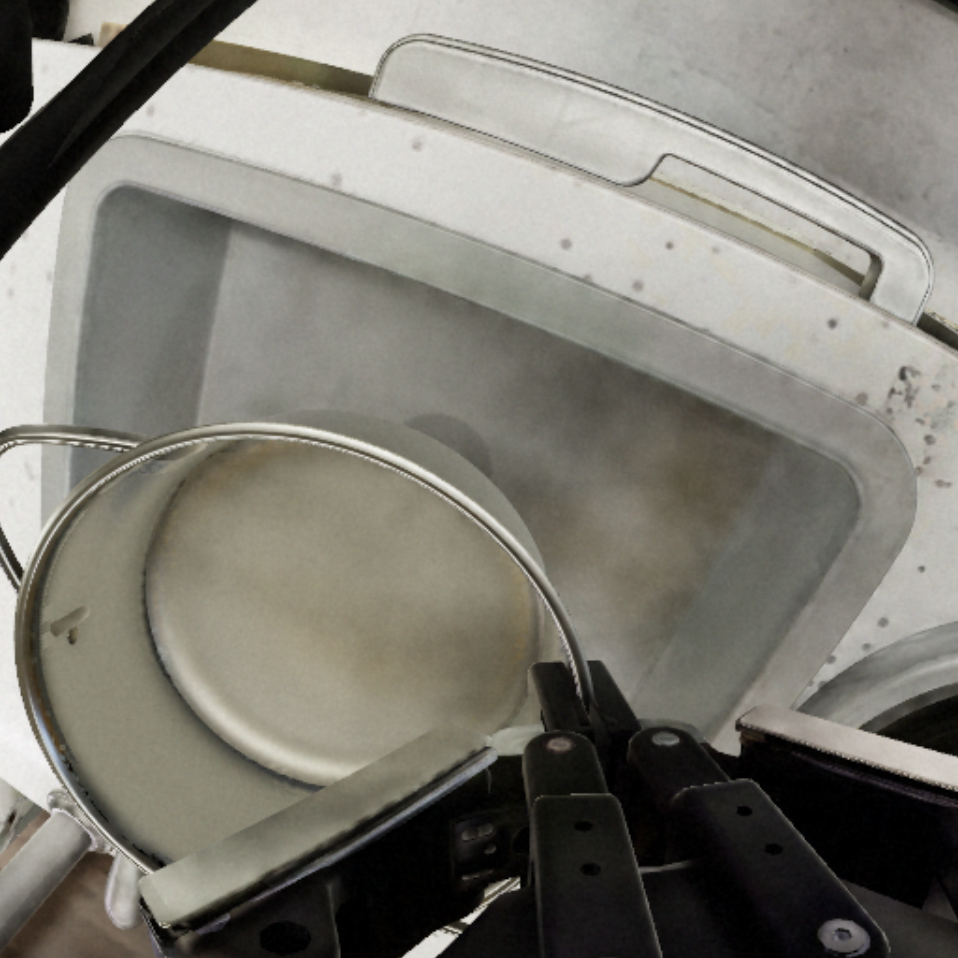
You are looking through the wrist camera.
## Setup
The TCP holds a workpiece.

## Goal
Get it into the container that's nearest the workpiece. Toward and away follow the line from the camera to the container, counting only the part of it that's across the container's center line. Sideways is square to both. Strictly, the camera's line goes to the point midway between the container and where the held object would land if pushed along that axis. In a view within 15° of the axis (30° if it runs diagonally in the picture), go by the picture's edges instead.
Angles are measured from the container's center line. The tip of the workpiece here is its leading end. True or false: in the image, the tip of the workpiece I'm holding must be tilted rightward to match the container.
True

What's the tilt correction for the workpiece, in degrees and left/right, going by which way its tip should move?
5° right

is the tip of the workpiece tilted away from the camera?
yes

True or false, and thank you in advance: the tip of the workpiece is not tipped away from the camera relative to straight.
False

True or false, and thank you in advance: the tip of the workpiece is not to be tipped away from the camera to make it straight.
True

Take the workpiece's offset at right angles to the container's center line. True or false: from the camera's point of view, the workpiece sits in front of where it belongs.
False

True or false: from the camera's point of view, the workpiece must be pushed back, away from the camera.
False

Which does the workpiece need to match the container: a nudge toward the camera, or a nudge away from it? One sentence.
It needs a nudge toward the camera.
